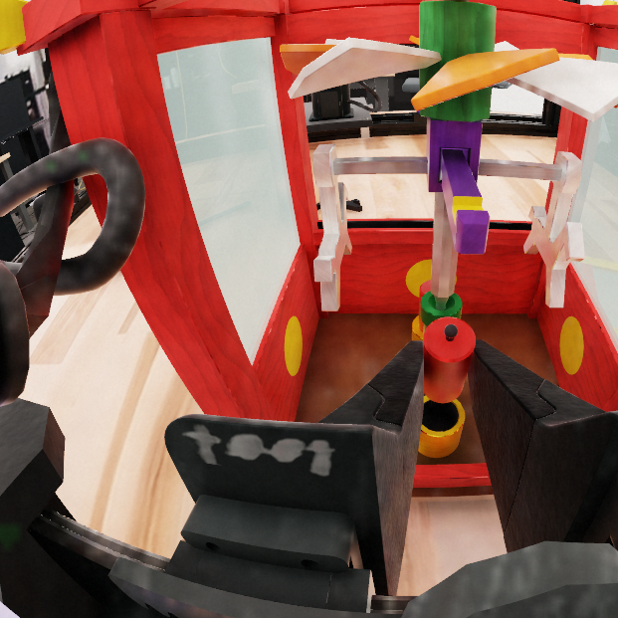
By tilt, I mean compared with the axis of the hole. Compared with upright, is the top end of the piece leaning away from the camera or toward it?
toward
